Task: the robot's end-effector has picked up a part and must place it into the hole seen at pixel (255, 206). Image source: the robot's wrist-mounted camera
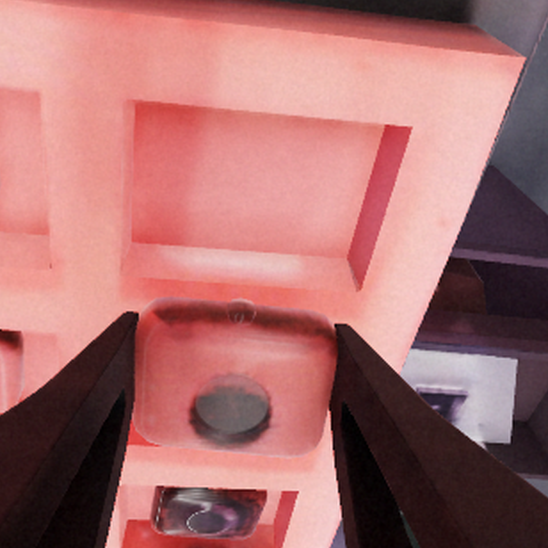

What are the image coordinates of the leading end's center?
(232, 365)
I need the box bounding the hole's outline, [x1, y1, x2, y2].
[119, 97, 413, 293]
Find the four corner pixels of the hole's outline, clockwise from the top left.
(121, 97), (413, 125), (360, 293), (119, 276)
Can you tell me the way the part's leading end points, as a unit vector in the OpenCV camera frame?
[0.03, -0.35, 0.94]
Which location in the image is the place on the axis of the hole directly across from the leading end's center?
(263, 272)
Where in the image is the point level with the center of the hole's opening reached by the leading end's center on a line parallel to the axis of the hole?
(229, 291)
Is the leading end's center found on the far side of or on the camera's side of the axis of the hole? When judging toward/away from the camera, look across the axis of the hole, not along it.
Far side
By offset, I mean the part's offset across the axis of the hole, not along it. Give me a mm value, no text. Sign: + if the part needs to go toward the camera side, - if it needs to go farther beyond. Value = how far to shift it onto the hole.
25.6
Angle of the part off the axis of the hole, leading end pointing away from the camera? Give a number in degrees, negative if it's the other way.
8
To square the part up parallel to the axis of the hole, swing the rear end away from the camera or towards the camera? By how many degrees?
8° away
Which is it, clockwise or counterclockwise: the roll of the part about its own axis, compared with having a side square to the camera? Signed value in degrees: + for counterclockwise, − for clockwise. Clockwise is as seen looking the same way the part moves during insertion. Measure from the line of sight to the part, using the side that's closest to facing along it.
-4
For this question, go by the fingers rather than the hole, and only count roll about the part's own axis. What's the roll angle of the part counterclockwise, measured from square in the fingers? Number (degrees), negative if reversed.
-3
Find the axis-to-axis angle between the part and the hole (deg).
9
